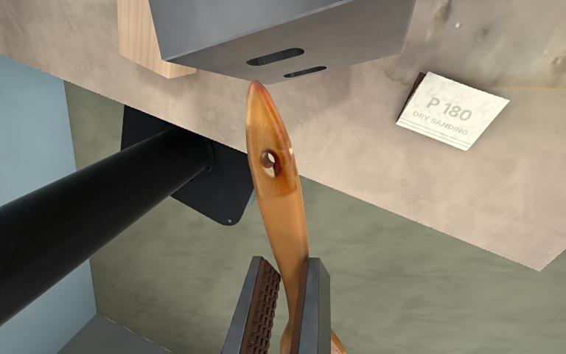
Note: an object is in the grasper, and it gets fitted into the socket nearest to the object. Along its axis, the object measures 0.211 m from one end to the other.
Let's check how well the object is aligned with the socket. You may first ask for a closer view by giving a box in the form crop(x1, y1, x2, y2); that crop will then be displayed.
crop(110, 0, 350, 240)
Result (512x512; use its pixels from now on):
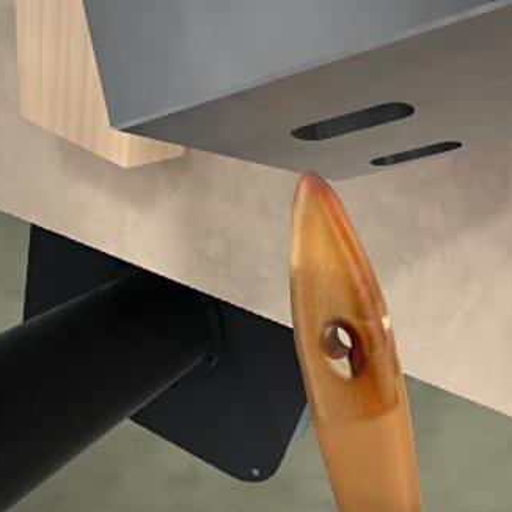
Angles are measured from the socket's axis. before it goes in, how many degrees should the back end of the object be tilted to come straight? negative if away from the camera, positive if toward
+4.6°
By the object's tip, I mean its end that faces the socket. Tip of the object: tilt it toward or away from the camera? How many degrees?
Away, 4.6°
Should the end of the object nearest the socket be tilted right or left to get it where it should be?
right
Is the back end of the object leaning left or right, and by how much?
Right, 2.0°
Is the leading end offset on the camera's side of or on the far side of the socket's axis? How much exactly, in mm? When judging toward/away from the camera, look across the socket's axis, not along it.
camera's side, 3 mm
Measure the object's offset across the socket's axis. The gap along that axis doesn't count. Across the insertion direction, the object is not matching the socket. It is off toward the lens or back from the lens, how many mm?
Toward the lens, 3 mm.
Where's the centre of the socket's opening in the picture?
(352, 122)
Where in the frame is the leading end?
(308, 171)
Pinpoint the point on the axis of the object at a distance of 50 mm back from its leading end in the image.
(361, 422)
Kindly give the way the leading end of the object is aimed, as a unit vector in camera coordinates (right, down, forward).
[-0.19, -0.95, -0.24]
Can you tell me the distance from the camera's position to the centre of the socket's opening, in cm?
12.3 cm
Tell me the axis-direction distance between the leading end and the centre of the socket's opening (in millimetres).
8 mm
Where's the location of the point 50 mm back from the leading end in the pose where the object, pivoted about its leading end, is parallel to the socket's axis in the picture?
(353, 429)
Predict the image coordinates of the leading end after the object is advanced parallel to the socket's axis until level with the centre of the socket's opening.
(301, 127)
